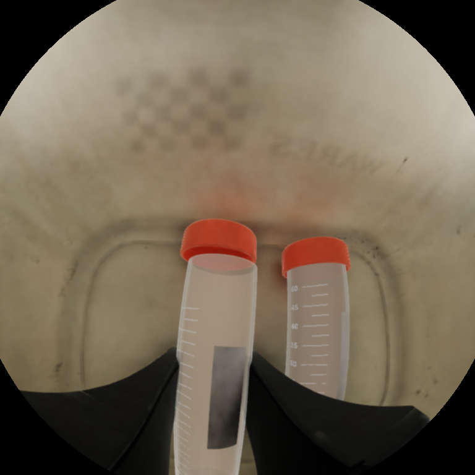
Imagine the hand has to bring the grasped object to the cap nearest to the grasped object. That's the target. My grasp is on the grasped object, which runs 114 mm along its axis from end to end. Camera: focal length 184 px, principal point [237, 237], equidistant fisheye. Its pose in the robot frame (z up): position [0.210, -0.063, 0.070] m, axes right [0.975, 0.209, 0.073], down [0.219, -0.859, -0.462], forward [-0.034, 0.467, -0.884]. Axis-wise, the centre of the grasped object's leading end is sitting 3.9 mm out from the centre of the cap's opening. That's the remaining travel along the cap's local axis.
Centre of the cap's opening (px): [217, 260]
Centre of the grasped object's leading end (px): [222, 266]
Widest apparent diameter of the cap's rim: 70 px
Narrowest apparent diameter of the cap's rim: 22 px
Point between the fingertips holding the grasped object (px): [212, 366]
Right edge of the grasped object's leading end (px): [256, 270]
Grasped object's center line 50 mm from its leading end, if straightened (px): [213, 382]
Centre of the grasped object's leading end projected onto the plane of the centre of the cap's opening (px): [223, 258]

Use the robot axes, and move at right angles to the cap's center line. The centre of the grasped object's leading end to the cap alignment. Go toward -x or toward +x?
-x

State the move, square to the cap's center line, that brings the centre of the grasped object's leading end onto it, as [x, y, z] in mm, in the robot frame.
[-2.6, -0.3, -3.2]

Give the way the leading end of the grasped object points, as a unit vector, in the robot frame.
[-0.14, 0.99, 0.01]

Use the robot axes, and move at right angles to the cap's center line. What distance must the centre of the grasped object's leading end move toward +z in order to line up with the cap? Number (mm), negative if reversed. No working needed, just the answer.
-3

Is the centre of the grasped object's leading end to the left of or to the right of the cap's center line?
Right

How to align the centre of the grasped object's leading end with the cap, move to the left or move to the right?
Left

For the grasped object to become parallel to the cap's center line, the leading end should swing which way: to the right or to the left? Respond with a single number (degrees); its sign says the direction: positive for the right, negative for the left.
-1

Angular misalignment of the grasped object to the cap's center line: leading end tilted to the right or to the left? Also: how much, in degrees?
Right, 1 deg

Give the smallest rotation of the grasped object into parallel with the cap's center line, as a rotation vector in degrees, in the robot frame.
[1, 0, 1]

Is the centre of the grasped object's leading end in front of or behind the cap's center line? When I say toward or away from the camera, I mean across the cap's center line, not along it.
In front
